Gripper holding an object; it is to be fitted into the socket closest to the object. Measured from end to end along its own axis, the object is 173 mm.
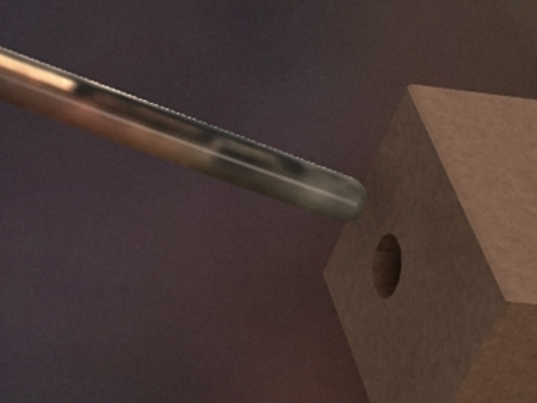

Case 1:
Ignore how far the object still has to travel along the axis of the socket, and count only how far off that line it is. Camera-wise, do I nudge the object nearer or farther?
farther
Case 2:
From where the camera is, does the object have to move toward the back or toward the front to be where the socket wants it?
back
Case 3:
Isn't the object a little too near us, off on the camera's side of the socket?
Yes
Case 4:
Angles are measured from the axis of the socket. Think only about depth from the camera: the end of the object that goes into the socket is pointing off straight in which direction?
Away from the camera
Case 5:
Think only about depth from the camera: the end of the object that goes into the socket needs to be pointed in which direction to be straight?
Toward the camera
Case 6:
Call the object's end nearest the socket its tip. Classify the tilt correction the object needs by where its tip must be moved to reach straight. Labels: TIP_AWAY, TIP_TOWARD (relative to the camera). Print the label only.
TIP_TOWARD
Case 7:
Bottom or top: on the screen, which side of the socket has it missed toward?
top
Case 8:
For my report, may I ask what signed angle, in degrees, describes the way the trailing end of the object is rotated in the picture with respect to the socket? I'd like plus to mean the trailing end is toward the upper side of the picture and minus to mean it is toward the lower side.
+13.0°
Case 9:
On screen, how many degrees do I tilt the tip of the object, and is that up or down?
13.0°, up
